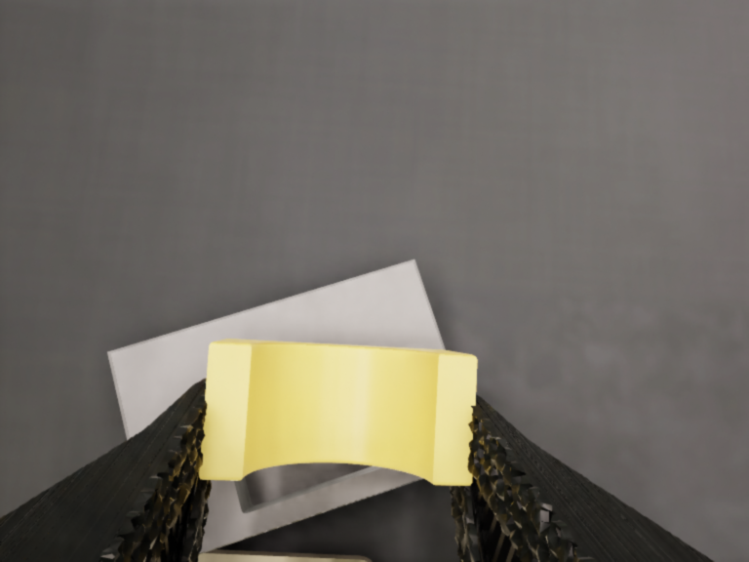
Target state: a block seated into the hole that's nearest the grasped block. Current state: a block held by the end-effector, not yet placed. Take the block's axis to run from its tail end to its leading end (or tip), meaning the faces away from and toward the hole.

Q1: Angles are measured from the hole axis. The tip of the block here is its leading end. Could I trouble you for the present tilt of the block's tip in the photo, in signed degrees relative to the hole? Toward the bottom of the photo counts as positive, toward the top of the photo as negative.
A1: -8°

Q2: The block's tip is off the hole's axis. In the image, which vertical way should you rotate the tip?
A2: Down

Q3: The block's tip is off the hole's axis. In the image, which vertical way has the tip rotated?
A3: Up

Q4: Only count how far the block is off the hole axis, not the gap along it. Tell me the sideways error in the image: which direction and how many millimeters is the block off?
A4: Right, 2.8 mm

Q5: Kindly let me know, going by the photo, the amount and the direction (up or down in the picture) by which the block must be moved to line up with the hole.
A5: Down, 8.6 mm

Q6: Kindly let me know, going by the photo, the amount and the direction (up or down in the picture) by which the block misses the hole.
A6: Up, 8.6 mm

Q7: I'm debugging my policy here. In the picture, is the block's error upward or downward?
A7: Upward

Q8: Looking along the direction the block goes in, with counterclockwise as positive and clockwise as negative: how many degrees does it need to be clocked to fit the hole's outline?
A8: 20°

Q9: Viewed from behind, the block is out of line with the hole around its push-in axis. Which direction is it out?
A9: Clockwise

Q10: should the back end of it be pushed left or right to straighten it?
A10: left

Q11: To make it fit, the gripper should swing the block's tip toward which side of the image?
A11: Right
